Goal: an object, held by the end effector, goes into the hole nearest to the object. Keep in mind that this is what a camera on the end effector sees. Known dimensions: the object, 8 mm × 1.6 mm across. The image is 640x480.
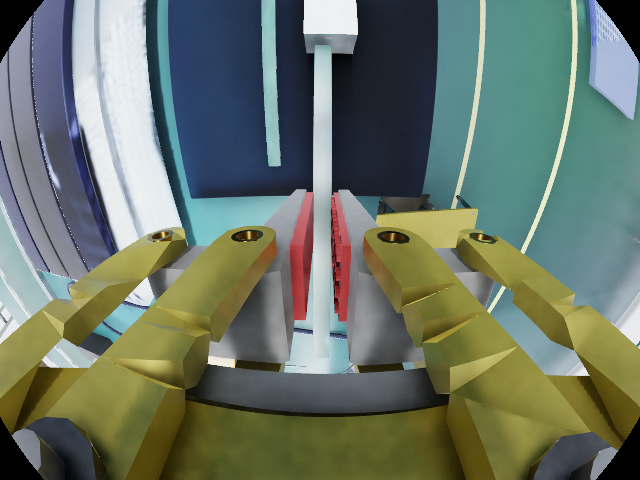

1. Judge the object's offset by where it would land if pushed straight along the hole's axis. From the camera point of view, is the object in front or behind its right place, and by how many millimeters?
Behind, 5 mm
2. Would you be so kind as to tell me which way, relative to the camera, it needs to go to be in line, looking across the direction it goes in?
Toward the camera
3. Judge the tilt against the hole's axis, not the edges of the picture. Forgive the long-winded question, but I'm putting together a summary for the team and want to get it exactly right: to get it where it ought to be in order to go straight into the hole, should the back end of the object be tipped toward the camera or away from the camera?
Away
